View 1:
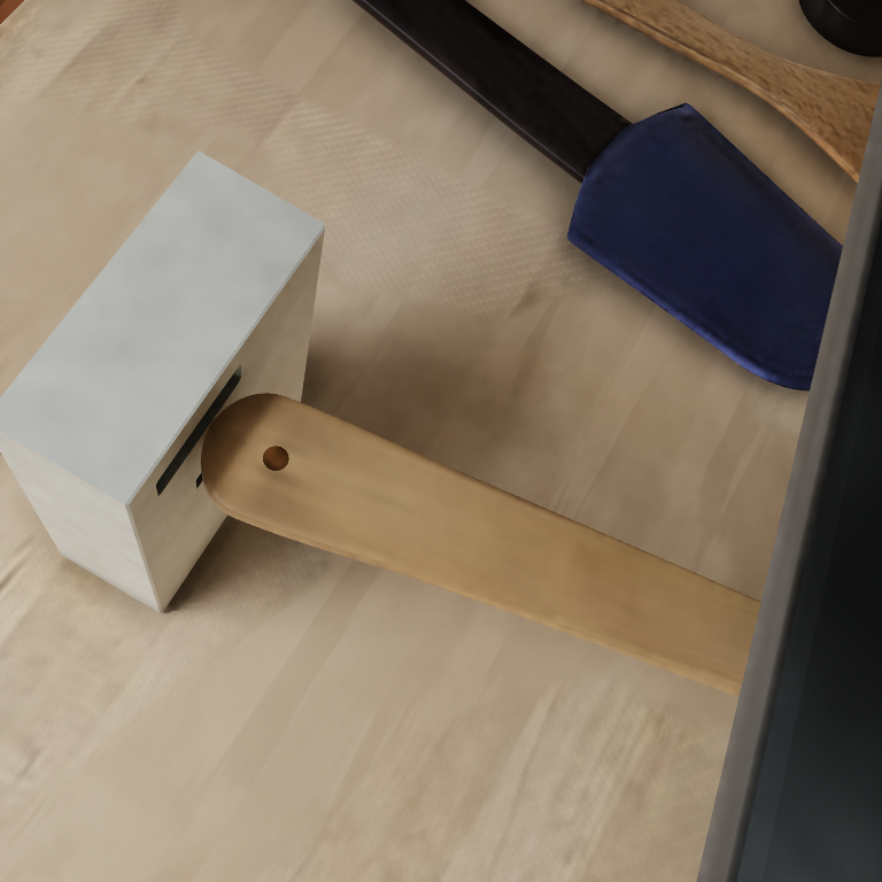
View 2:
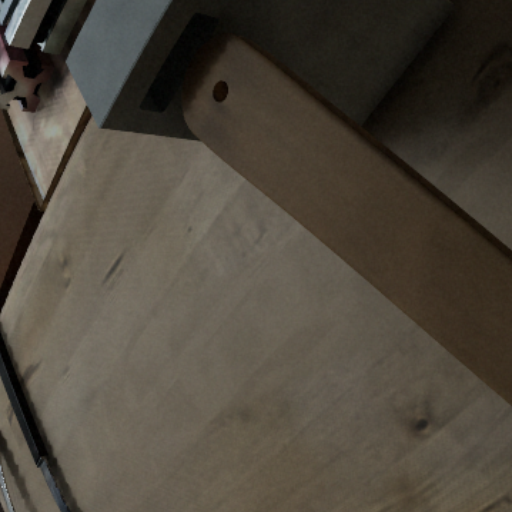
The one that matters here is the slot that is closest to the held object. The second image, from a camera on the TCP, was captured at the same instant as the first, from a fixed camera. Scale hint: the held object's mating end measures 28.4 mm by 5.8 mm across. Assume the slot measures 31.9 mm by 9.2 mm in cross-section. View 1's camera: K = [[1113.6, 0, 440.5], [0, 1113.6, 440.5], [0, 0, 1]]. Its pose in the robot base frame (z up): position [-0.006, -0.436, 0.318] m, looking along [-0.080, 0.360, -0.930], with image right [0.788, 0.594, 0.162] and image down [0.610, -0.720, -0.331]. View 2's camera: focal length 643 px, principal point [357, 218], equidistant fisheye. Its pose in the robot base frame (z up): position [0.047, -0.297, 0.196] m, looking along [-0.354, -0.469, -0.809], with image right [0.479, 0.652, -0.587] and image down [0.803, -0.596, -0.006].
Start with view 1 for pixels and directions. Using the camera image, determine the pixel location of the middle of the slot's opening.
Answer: [200, 429]
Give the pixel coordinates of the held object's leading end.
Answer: [207, 435]
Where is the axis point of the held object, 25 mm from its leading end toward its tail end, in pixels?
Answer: [315, 478]
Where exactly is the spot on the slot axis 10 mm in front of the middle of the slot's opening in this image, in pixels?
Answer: [240, 453]
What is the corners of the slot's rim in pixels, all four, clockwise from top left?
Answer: [241, 362], [241, 379], [158, 497], [155, 483]
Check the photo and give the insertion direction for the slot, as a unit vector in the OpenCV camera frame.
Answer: [-0.86, -0.50, 0.03]
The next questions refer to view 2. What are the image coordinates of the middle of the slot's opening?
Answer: [178, 64]
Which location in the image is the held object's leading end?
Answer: [196, 66]
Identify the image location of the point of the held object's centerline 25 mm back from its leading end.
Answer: [250, 111]
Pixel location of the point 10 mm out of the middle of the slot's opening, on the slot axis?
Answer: [193, 86]
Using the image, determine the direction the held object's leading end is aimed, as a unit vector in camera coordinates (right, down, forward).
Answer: [-0.68, -0.58, 0.45]
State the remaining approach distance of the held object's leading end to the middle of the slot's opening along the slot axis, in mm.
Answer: 0.8 mm
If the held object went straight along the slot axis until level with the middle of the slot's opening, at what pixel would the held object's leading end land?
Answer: [195, 64]
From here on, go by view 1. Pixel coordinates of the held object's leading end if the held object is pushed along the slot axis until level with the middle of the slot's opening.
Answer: [203, 433]
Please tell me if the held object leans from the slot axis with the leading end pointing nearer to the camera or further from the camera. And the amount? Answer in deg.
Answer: 5 degrees nearer
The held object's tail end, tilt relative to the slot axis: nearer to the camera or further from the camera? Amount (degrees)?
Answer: 5 degrees further
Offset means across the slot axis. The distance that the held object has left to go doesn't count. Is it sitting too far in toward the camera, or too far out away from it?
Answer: Too far out away from it
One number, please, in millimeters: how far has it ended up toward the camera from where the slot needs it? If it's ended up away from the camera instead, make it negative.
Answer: -5.4 mm
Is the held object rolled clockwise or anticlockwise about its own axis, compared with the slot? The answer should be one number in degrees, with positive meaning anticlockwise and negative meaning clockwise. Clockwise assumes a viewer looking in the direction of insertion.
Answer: +1
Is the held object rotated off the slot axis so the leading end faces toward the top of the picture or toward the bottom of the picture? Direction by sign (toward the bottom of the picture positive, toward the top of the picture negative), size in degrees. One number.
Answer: +9
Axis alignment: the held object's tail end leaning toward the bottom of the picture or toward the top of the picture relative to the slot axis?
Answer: Up
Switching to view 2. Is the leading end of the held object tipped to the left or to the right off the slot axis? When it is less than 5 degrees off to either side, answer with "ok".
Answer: Left
